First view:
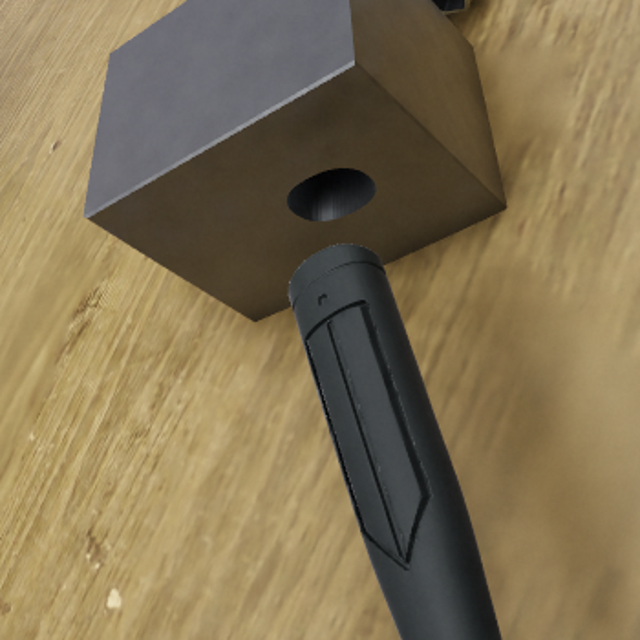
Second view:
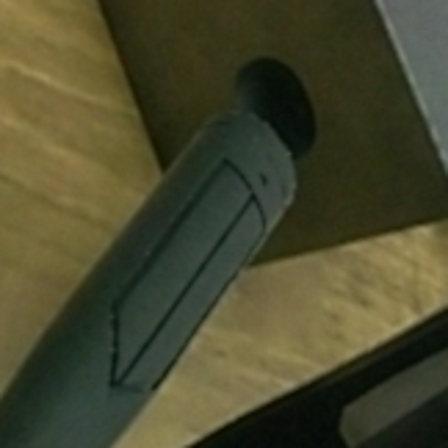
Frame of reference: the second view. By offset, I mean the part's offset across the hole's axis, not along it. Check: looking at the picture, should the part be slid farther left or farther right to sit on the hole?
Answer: Farther left
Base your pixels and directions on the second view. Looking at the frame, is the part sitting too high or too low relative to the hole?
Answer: Too low
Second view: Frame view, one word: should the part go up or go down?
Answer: up
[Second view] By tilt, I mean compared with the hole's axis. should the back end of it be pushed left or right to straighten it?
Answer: left
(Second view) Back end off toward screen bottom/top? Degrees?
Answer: Toward screen bottom, 12°
